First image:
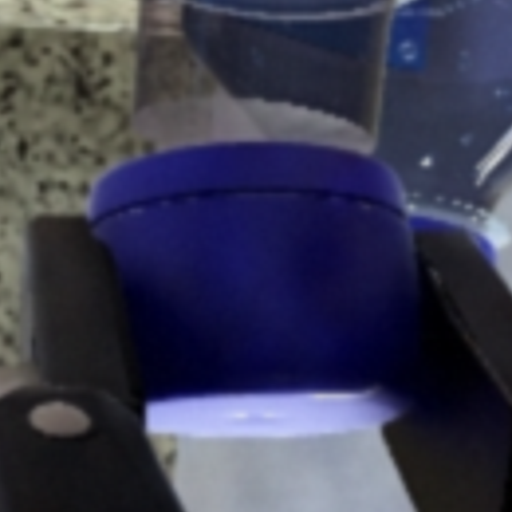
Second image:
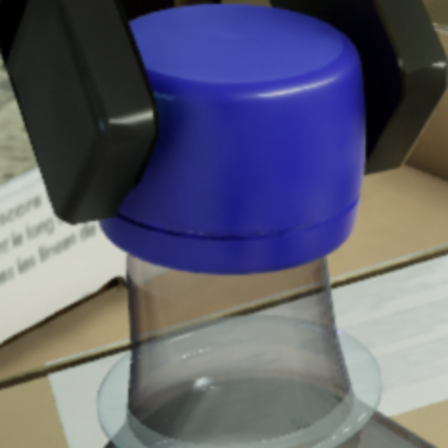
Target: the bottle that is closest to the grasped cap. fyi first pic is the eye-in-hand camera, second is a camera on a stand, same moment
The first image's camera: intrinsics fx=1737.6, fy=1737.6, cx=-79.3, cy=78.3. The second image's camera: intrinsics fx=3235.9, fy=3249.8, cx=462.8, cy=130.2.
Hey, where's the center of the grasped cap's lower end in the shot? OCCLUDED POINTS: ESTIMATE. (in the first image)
x=242, y=185

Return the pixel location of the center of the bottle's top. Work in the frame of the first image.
x=251, y=136

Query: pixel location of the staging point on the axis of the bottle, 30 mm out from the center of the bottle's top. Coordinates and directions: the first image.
x=219, y=456

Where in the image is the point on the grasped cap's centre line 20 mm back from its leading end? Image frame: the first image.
x=252, y=397

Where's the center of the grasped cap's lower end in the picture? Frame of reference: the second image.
x=227, y=224

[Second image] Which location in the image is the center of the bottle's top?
x=225, y=252

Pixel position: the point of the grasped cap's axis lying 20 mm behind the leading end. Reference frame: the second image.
x=229, y=57

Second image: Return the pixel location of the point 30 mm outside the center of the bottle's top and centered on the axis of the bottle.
x=201, y=13

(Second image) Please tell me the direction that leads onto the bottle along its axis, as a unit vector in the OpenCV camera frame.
[0.06, 0.89, 0.46]

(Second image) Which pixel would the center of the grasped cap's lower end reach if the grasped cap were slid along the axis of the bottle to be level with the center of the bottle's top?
x=230, y=258

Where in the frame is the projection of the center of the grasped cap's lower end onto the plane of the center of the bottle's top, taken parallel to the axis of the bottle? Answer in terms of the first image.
x=247, y=140

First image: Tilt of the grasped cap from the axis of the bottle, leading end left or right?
Left

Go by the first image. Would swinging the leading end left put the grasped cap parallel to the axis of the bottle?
No

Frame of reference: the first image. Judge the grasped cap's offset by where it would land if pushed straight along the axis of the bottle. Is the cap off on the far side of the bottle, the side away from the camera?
Yes

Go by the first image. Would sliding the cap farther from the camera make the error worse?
Yes

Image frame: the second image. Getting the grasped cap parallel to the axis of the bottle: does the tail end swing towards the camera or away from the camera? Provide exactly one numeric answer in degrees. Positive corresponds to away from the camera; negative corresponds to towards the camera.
-5

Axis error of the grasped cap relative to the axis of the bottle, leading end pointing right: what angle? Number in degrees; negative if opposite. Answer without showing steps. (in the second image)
-6

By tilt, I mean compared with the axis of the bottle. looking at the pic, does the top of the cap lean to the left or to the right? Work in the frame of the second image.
right
